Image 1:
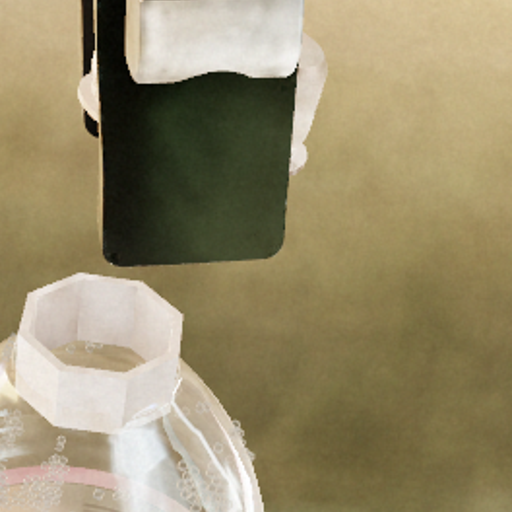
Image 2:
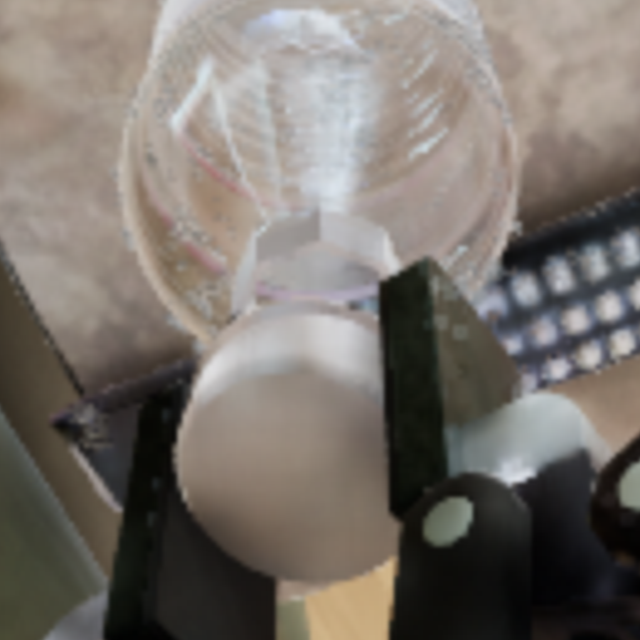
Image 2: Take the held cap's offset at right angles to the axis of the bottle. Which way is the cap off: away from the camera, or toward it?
toward
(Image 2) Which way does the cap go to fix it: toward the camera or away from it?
Away from the camera, 9.1 mm.
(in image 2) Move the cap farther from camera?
Yes
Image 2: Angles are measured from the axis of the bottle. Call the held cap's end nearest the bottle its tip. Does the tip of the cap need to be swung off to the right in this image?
No.
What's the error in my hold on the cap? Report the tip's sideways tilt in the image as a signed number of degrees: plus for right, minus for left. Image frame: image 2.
12.6°
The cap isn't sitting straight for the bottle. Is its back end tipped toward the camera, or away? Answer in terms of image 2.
Toward
